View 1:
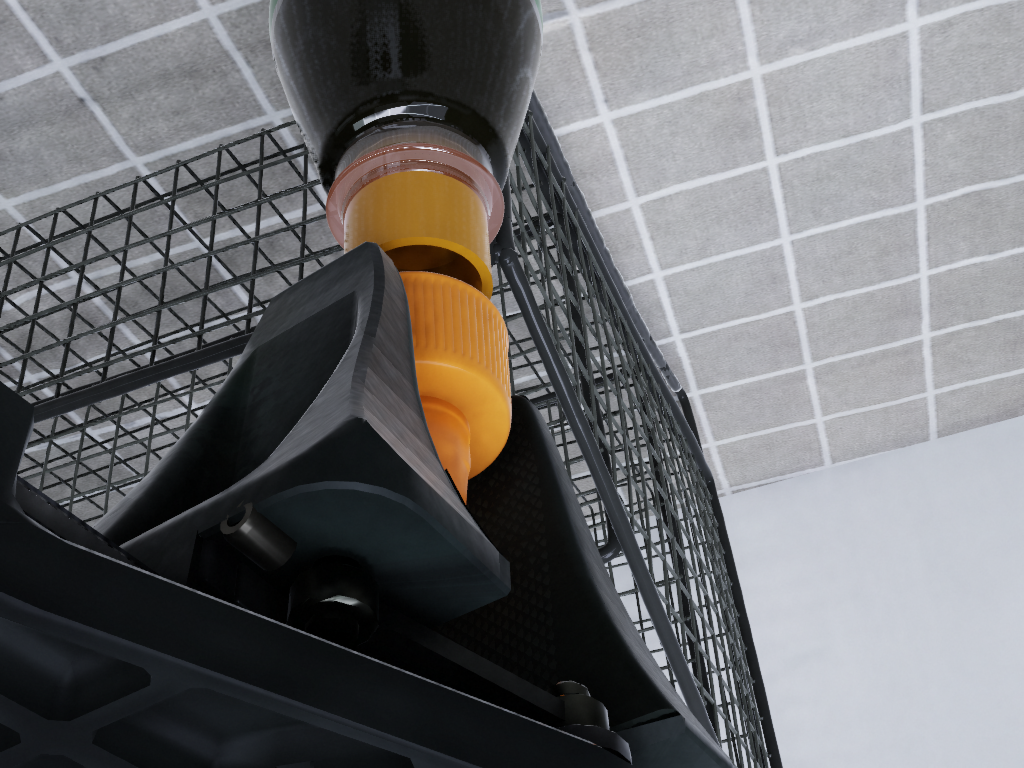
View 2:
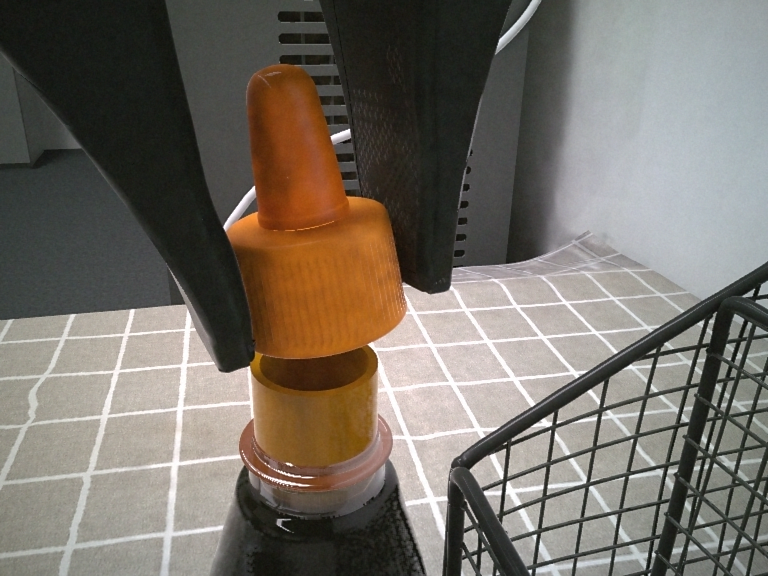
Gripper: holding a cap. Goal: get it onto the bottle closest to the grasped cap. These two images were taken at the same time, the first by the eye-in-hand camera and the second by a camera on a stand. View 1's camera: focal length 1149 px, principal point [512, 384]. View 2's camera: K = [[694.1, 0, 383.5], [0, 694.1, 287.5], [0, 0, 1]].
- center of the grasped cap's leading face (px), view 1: [412, 346]
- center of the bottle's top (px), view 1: [419, 290]
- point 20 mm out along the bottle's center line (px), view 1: [423, 383]
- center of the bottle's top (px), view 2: [314, 361]
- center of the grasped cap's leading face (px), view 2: [324, 318]
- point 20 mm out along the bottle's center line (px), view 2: [313, 267]
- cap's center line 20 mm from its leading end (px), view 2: [305, 217]
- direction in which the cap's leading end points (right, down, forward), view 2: [0.13, 0.92, 0.38]
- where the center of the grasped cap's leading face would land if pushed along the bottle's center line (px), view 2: [324, 366]
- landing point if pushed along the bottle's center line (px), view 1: [410, 299]
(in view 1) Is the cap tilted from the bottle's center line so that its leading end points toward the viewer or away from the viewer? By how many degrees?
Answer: 9.2 deg away
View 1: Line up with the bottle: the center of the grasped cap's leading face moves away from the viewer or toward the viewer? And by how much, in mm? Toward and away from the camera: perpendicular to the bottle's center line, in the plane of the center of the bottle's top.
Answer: 2.3 mm toward
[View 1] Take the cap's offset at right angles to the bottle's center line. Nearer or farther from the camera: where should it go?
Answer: nearer
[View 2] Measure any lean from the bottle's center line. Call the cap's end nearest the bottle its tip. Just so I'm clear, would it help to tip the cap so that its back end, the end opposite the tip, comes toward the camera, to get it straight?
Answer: Yes
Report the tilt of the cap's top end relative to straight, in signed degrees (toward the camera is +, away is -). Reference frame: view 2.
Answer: -2.8°
